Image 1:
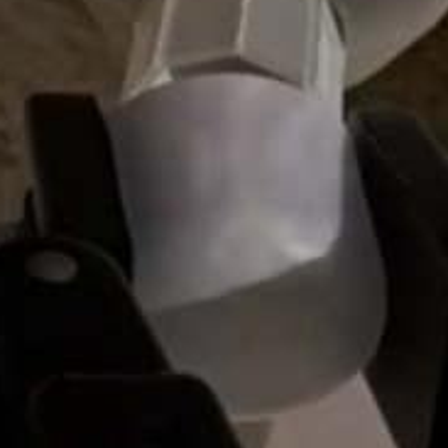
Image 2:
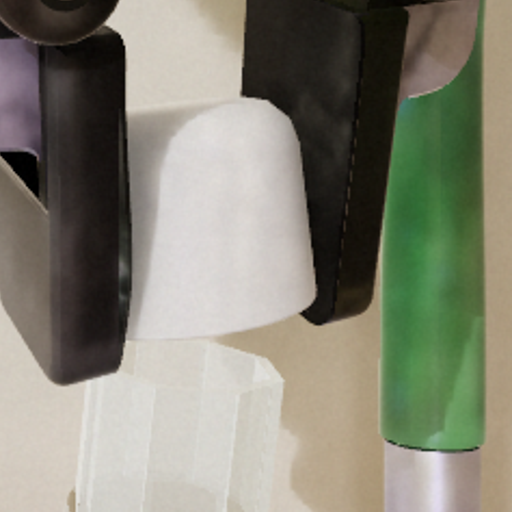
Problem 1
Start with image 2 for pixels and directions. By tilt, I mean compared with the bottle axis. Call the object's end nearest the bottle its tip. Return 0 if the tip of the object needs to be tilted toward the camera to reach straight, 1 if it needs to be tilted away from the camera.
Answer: 0

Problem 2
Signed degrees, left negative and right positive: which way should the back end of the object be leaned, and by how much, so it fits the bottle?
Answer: +12°

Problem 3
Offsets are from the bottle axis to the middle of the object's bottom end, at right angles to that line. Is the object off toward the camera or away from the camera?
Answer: away from the camera

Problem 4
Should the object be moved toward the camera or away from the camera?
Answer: toward the camera

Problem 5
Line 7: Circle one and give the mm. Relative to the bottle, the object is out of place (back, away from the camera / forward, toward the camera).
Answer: Back, away from the camera, 0.7 mm
